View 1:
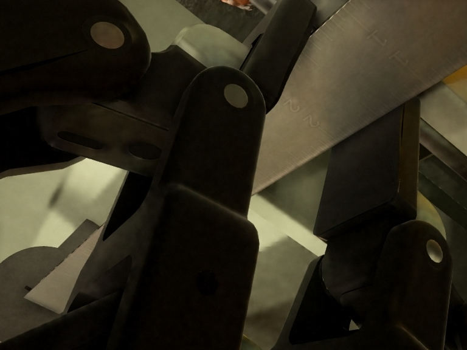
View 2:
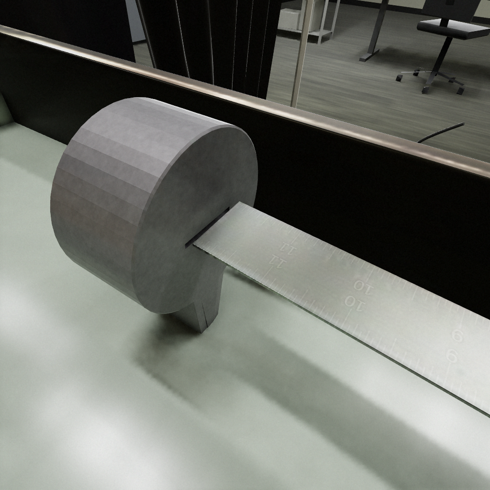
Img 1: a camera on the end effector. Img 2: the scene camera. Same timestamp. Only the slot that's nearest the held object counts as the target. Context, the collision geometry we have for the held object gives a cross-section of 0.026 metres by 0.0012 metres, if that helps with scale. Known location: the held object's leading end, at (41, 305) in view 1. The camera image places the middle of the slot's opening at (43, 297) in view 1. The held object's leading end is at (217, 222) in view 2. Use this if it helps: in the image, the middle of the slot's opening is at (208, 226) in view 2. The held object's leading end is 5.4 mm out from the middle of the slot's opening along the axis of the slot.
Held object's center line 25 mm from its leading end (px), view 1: (51, 297)
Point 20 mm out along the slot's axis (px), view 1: (49, 290)
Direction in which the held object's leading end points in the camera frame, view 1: [-0.57, 0.40, 0.72]
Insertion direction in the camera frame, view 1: [-0.52, 0.43, 0.73]
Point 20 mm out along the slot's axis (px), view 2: (255, 248)
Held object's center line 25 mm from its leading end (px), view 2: (278, 254)
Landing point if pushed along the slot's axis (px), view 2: (204, 216)
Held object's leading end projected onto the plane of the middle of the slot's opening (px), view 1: (40, 306)
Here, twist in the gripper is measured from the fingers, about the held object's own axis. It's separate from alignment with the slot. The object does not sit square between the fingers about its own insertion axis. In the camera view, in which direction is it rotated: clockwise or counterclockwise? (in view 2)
Counterclockwise
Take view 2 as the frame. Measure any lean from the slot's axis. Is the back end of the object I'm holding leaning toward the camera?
Yes.
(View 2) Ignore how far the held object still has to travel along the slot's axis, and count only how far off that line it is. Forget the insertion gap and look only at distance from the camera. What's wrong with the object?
Too close to the camera.
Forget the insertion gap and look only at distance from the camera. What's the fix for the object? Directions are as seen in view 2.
Move it away from the camera.
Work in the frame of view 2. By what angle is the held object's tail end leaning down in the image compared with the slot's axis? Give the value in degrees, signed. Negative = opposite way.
+2.3
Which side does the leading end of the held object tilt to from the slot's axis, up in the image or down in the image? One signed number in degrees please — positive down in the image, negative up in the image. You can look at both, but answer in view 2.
-2.3
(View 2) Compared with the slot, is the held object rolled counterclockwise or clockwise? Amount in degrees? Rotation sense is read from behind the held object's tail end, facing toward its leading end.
5.8° counterclockwise
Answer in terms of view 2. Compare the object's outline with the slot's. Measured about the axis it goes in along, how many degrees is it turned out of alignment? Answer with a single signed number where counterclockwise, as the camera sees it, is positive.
+5.8 degrees
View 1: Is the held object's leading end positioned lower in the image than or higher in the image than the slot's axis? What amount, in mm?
6.6 mm lower
